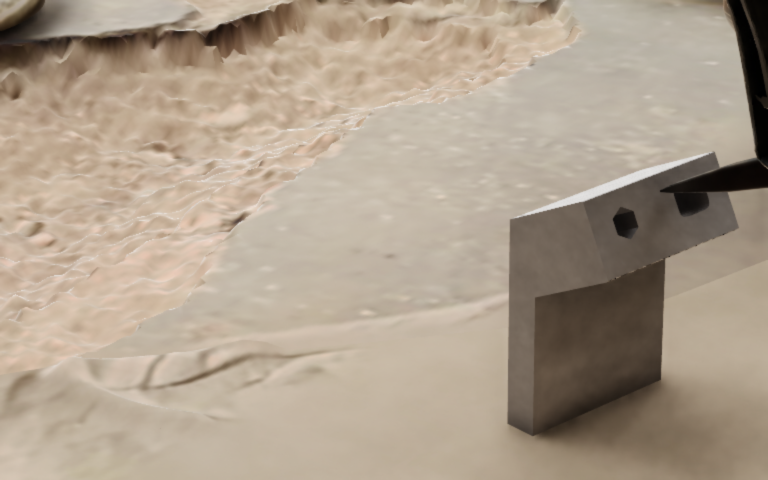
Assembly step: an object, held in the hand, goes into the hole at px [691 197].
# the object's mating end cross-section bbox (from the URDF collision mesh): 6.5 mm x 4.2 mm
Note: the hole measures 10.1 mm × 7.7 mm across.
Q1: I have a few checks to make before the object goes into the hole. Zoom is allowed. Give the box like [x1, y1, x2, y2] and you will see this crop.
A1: [530, 70, 740, 280]
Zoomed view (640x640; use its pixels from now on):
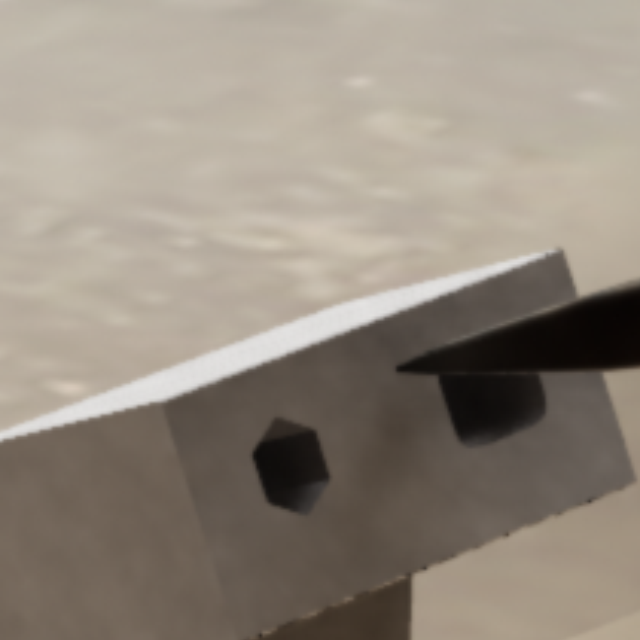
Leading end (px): (420, 359)
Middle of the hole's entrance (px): (492, 388)
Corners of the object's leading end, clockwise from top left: (392, 362), (443, 342), (448, 357), (397, 377)
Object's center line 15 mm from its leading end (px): (557, 336)
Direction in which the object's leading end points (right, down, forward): [-0.59, 0.10, 0.80]
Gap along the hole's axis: 1.6 mm
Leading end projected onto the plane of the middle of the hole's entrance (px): (406, 363)
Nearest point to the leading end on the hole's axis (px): (506, 384)
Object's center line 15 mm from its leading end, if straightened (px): (556, 326)
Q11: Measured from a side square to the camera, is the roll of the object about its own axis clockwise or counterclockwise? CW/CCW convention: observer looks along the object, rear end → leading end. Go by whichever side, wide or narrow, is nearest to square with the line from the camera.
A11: Counterclockwise
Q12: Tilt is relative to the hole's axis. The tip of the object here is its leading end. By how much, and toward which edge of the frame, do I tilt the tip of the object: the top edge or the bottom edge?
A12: 3° toward the bottom edge
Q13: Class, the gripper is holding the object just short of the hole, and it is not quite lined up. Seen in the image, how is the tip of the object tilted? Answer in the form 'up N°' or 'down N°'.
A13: up 3°
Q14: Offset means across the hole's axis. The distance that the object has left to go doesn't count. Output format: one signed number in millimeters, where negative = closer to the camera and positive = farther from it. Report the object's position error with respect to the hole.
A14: -8.0
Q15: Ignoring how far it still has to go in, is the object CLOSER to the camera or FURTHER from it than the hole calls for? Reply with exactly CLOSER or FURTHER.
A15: CLOSER
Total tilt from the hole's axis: 3 deg
